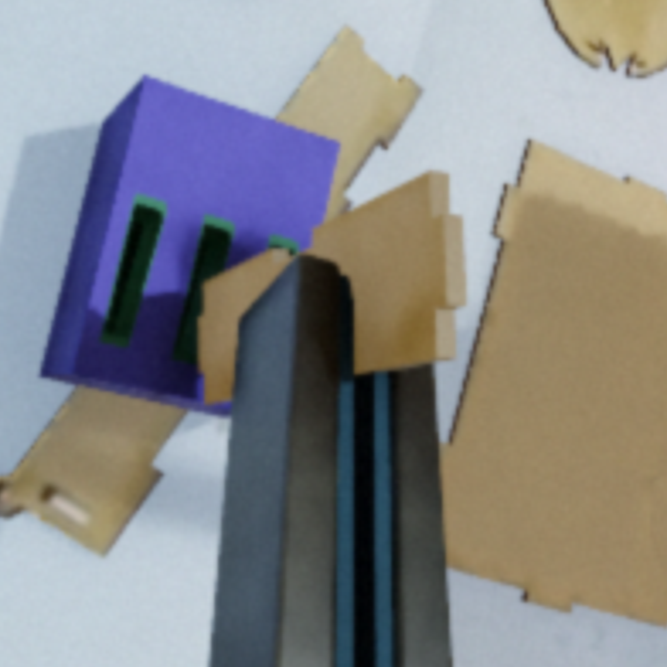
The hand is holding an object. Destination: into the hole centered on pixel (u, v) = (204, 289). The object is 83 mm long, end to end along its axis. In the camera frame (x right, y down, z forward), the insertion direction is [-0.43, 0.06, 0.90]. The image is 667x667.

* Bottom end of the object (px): (205, 344)
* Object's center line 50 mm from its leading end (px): (326, 304)
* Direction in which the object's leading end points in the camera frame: [-0.46, 0.13, 0.88]
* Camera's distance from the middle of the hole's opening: 19.7 cm
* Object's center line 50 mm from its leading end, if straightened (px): (312, 330)
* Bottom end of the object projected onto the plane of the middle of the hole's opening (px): (201, 345)
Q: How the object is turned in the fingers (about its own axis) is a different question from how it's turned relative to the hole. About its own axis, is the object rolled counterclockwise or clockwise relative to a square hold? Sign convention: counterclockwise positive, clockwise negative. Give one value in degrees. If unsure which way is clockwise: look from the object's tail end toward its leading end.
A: +12
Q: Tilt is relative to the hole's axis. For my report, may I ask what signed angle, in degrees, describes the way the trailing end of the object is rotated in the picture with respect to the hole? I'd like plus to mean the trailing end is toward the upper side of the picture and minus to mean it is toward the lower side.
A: +3°
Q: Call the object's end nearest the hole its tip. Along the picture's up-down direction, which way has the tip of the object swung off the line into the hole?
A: Downward
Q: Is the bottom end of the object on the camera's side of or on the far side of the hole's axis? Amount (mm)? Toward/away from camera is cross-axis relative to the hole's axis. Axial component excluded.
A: Camera's side, 2.8 mm
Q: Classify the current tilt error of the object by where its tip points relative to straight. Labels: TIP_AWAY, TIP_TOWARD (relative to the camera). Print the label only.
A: TIP_TOWARD
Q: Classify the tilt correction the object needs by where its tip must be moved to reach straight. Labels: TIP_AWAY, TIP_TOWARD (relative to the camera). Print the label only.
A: TIP_AWAY
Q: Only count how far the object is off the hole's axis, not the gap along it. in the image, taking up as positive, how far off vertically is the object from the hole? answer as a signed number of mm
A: -9.5 mm
